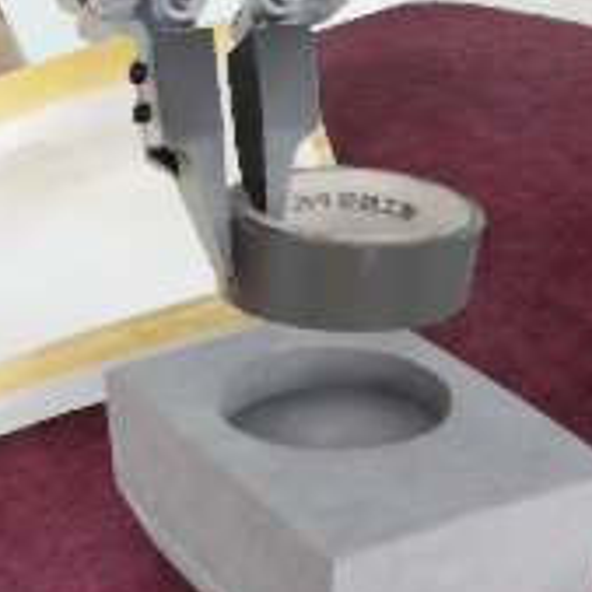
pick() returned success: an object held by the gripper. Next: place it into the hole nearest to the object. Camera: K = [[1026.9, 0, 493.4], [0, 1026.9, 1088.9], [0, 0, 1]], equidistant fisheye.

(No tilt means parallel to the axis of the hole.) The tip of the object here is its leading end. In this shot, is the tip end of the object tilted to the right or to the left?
It's tilted to the left.
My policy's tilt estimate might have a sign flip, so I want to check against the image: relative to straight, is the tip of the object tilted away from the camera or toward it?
The tip is tilted away from the camera.
